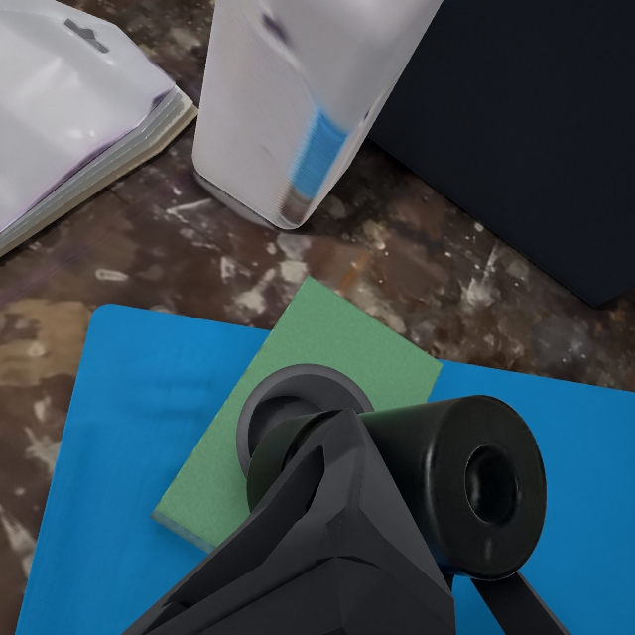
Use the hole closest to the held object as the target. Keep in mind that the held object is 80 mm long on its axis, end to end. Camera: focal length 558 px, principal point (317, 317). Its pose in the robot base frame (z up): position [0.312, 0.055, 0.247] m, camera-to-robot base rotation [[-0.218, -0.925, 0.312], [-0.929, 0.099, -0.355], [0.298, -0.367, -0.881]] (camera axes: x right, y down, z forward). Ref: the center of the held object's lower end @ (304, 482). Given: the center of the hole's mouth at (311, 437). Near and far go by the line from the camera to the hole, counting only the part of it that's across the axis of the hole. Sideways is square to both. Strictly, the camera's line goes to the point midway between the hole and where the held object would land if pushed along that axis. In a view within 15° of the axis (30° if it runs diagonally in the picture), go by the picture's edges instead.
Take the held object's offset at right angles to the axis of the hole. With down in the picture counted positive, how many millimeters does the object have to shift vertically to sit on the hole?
-12.5 mm
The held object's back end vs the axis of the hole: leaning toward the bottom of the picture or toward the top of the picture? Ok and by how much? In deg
down, 12°
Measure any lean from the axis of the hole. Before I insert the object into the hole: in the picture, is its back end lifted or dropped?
Dropped
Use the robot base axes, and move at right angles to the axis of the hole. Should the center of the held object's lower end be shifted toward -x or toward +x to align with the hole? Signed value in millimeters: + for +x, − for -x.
14.9
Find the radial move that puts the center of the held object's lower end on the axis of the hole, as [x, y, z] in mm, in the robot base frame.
[14.9, -7.9, 0.0]
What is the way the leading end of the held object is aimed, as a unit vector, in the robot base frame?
[0.16, 0.24, -0.96]
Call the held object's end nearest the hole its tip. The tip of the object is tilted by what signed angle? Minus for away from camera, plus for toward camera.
+11°
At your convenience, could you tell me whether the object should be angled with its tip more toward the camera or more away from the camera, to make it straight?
Away
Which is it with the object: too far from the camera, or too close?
Too close to the camera, 11.4 mm.
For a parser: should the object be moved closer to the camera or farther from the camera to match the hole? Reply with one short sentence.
It should be moved farther from the camera.
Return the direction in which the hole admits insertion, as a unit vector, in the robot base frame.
[0.00, 0.00, -1.00]
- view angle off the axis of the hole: 20°
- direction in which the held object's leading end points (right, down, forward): [-0.54, 0.23, 0.81]
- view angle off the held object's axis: 31°
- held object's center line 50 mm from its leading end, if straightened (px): (358, 461)
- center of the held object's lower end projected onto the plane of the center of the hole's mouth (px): (299, 484)
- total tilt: 16°
